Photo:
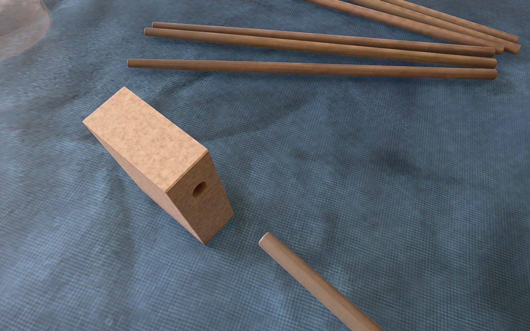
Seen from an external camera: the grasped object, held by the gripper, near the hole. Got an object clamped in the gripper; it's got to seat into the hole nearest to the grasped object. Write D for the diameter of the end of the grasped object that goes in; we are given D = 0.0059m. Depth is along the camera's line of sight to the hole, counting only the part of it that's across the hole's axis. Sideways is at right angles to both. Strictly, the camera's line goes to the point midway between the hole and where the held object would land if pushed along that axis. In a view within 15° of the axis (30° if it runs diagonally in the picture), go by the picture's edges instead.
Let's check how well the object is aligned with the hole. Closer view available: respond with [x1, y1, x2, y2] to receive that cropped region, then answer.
[150, 131, 350, 331]
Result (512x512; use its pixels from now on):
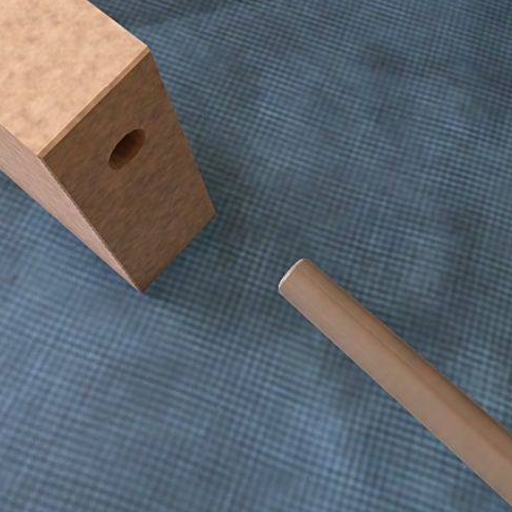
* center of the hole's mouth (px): [127, 149]
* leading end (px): [290, 272]
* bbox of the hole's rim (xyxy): [108, 128, 144, 169]
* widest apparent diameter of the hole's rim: 51 px
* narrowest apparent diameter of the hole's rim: 21 px
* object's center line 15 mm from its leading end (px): [389, 360]
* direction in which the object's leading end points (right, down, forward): [-0.75, -0.62, 0.24]
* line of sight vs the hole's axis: 65°
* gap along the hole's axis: 29.3 mm
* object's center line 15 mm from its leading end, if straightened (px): [391, 355]
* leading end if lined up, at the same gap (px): [295, 286]
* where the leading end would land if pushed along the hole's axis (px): [114, 130]
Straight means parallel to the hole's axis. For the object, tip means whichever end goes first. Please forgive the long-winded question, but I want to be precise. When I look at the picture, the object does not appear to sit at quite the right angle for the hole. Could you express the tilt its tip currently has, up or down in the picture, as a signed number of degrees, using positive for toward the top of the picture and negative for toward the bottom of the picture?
+2°
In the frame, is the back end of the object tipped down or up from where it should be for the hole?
down
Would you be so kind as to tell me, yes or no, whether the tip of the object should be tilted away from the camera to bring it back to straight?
Yes
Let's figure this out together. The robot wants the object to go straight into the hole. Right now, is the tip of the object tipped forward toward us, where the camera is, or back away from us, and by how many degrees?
Forward toward us, 6 degrees.
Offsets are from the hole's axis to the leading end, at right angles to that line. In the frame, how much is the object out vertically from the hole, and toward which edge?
0.9 mm, toward the top edge
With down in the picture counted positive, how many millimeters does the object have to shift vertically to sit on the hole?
0.9 mm
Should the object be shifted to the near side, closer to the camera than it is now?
No
